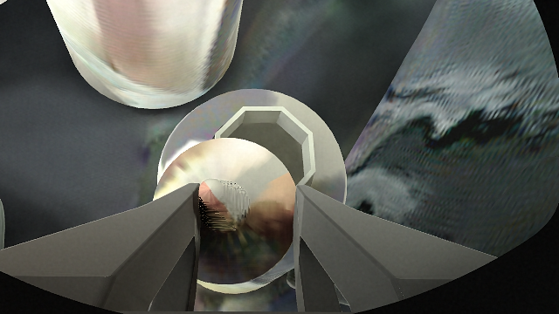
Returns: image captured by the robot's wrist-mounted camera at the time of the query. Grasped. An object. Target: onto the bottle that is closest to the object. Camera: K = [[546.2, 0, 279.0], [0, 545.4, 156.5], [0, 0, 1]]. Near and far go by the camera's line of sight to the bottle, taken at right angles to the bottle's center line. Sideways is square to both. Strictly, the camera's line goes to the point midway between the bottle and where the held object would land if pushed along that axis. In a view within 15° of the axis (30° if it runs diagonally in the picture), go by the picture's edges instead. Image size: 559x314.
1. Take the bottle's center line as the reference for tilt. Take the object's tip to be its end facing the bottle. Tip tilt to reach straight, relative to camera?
7° toward the camera.
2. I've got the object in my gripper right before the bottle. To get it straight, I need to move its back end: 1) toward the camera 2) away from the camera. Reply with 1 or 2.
2
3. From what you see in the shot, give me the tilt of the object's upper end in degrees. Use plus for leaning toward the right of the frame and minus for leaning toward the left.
-8°
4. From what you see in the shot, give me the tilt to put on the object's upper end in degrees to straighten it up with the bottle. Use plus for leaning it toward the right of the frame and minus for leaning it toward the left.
8°
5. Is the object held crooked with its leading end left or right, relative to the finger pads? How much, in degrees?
right, 5 degrees
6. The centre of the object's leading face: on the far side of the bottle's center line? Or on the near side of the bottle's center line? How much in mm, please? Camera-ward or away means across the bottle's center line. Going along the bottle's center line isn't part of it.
near side, 22.6 mm
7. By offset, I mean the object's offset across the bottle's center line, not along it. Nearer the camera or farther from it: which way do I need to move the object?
Farther from it.
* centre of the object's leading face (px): [230, 215]
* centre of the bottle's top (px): [265, 152]
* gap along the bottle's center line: 4.8 mm
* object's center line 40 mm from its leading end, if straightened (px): [245, 177]
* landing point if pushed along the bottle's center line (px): [229, 218]
